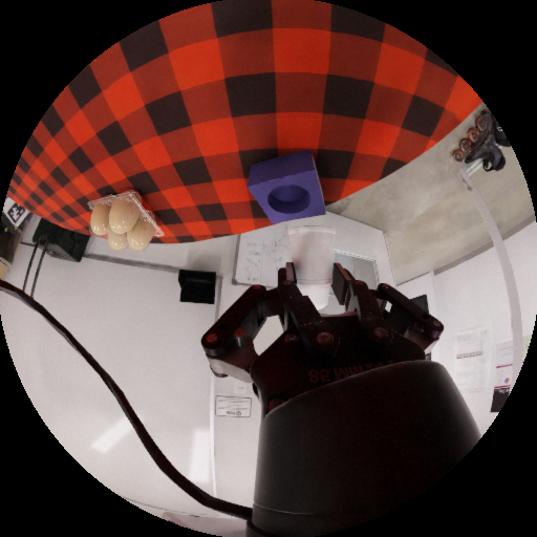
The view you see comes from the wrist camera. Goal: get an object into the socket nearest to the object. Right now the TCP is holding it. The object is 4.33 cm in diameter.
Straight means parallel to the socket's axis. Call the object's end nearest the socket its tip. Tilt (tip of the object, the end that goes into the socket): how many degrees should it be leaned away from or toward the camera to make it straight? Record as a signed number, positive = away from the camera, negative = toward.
25°
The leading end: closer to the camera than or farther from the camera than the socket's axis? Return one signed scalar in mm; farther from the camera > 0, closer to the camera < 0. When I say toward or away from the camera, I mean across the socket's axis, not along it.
-3.6
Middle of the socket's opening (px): (289, 200)
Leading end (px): (312, 229)
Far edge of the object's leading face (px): (311, 232)
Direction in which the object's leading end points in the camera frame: [-0.01, -1.00, -0.05]
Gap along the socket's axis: 40.6 mm
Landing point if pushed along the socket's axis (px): (308, 197)
